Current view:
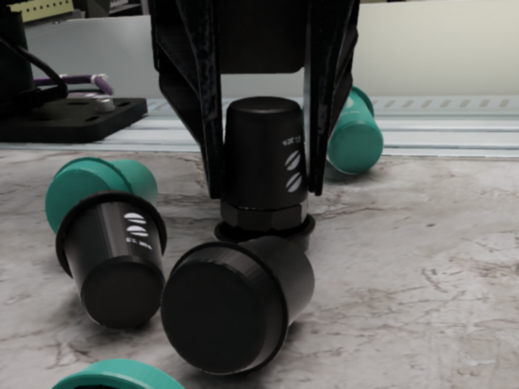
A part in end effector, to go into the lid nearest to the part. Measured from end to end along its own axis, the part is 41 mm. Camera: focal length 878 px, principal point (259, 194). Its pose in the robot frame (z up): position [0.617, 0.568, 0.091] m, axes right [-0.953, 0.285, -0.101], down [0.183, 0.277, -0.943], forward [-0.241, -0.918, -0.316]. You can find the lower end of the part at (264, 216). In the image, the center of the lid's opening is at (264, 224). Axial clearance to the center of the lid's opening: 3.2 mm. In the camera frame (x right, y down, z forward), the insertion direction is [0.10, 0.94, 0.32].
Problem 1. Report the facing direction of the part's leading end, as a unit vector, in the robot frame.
[0.09, -0.04, -1.00]

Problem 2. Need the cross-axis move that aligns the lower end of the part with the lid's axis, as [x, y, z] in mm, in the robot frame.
[0.4, 0.0, 0.0]

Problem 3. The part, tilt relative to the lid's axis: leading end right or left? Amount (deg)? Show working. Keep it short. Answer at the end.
Leading end at (264, 216)
30 mm back along its center line: (264, 134)
If it were straight, that would be at (255, 134)
The difference has a component of 8.3 px right
At about 2.91 px/mm, that's 8.3 / 2.91 = 2.9 mm
Its top leans asin(2.9 / 30) = 6° that way, so its leading end points left
Answer: left, 6 degrees

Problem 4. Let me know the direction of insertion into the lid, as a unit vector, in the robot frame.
[0.00, 0.00, -1.00]

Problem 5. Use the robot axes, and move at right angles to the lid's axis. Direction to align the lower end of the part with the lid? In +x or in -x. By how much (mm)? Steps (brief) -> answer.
Move right ≈ -0.4 mm, along [-0.97, 0.26, 0.00]
Move away from the camera ≈ -0.1 mm, along [-0.26, -0.97, 0.00]
x: -0.4 × -0.97 + -0.1 × -0.26 = 0.4 mm
Answer: +x, 0.4 mm

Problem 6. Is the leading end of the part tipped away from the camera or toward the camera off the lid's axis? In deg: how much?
away, 1 degree

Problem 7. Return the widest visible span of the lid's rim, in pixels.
91 px

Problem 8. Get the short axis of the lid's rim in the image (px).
31 px

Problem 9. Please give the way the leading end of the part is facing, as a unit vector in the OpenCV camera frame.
[0.01, 0.94, 0.33]

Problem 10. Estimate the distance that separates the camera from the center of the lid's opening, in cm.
31.2 cm

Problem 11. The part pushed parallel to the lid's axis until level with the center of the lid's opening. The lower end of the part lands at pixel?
(265, 224)

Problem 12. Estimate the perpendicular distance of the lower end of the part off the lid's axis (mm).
0.4 mm
